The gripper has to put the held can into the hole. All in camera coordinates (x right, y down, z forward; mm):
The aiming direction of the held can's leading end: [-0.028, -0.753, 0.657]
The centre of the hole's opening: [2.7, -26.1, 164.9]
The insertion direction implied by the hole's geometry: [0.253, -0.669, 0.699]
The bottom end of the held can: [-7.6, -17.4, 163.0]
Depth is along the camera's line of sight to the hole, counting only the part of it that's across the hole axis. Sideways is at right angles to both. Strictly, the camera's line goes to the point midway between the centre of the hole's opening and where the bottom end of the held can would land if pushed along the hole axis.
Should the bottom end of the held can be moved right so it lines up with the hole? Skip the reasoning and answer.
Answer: yes

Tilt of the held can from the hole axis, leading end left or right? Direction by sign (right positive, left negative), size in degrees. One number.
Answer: -17

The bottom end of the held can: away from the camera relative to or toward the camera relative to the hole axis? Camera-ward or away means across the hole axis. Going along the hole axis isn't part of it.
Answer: away
